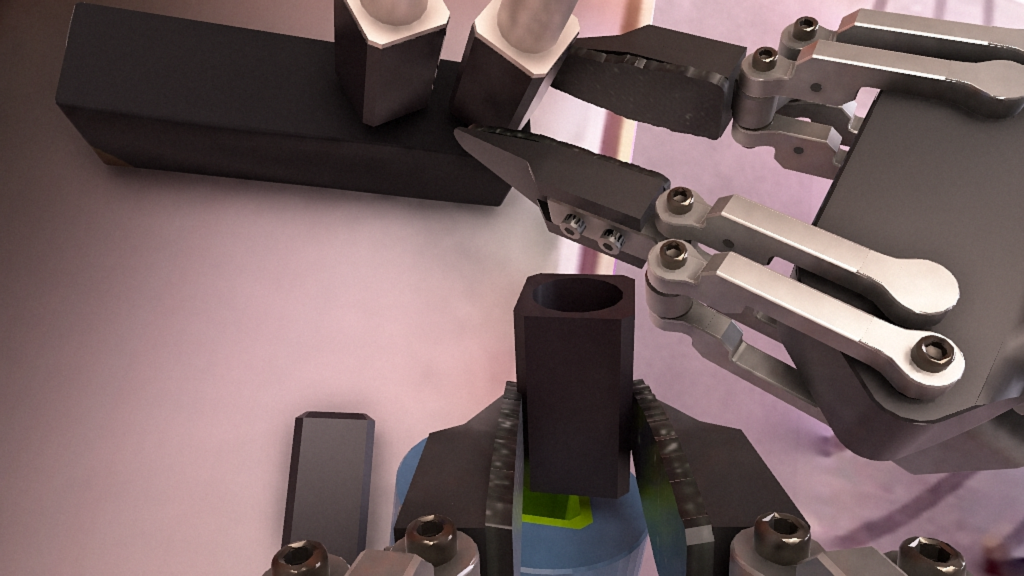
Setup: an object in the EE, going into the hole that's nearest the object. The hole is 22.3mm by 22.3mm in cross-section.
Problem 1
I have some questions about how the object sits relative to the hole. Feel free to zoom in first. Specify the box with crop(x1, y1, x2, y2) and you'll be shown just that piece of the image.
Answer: crop(390, 176, 790, 576)
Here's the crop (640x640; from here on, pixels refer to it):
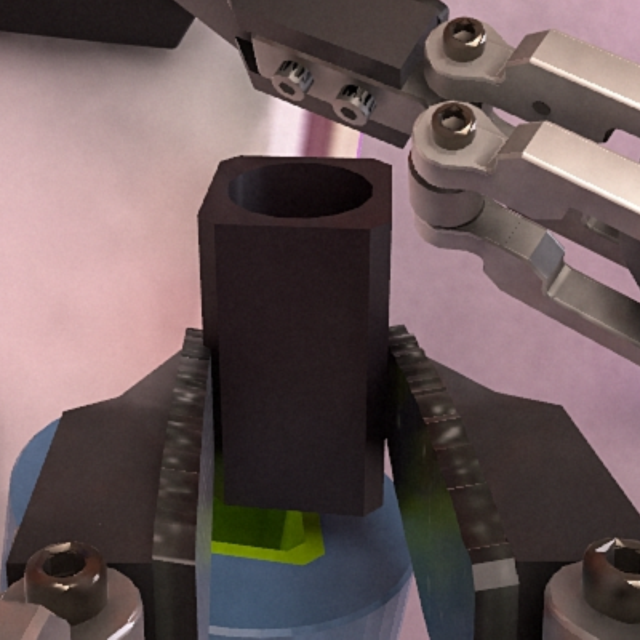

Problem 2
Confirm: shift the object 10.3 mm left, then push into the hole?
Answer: No. Swing the object's back end 9.2° right and 7.8° away from the camera, pivoting on its leading end. Roll it 8.2° counterclockwise, as seen from its back end. Then make that move, and slide it straight in.

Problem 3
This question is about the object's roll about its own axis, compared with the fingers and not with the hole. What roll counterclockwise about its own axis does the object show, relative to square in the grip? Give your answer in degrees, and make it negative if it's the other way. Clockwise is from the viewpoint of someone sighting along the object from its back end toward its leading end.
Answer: -8.1

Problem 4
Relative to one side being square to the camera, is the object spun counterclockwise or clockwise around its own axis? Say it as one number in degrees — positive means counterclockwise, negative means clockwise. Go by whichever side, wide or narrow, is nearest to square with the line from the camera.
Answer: -4.8
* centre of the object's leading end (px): (300,468)
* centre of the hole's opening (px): (215,489)
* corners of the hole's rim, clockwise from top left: (137,435), (294,456), (306,554), (122,528)
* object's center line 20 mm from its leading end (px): (299,332)
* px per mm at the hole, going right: 7.7
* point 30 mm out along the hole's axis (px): (250,276)
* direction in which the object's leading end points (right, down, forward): [0.04, 0.93, 0.37]
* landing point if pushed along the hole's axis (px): (293,505)
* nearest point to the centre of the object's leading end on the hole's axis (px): (221,453)
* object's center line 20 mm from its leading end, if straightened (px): (327,325)
